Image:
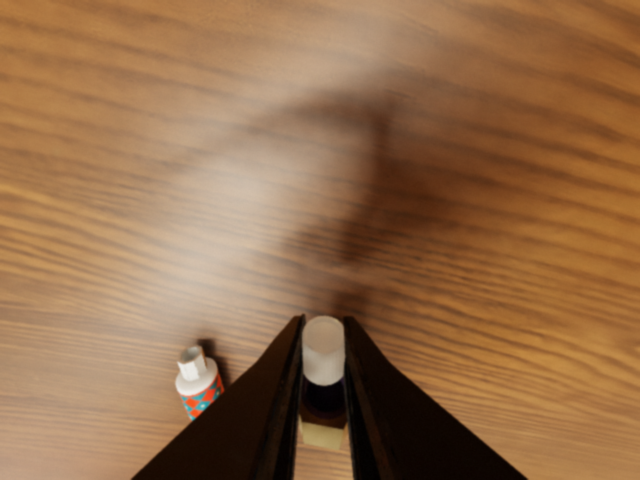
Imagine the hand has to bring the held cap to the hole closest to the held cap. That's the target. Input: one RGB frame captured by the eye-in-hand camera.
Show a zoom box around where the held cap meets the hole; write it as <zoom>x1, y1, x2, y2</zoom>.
<zoom>260, 320, 380, 440</zoom>
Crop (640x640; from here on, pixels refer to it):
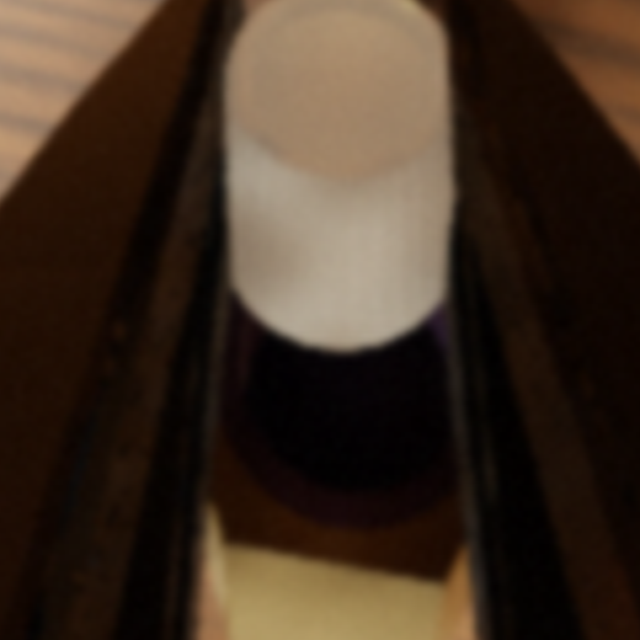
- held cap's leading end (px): (340, 223)
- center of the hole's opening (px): (355, 351)
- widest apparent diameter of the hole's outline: 261 px
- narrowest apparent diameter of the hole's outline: 230 px
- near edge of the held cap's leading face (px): (331, 354)
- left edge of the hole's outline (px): (240, 340)
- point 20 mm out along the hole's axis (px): (363, 227)
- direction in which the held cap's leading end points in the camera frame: [0.00, 0.86, 0.50]
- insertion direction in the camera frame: [-0.01, 0.82, 0.57]
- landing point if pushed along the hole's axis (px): (336, 322)
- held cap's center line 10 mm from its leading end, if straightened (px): (343, 150)
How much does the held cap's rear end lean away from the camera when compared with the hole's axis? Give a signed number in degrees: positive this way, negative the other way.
5
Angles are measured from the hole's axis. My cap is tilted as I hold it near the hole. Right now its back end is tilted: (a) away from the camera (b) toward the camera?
a
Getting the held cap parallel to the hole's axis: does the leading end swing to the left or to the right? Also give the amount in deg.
left, 1°
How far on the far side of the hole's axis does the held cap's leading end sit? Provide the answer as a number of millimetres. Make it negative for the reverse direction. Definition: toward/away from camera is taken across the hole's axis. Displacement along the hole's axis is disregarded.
1.9
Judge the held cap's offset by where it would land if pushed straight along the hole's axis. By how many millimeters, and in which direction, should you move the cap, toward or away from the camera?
1.9 mm toward the camera
